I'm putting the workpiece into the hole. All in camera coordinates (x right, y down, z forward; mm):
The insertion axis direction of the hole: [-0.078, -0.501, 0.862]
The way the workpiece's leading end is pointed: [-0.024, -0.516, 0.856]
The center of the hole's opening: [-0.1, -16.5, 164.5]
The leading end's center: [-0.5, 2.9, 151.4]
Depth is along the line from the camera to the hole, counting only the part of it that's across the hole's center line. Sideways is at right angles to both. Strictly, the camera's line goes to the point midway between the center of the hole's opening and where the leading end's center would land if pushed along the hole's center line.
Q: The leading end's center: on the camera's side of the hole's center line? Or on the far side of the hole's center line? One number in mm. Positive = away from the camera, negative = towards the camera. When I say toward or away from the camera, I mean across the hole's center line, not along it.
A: 9.7
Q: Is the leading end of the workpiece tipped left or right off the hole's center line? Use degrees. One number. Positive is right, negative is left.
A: 3
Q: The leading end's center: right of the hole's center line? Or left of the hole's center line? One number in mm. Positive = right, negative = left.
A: -3.5
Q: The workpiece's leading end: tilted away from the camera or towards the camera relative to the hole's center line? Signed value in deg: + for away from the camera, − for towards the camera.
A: 0
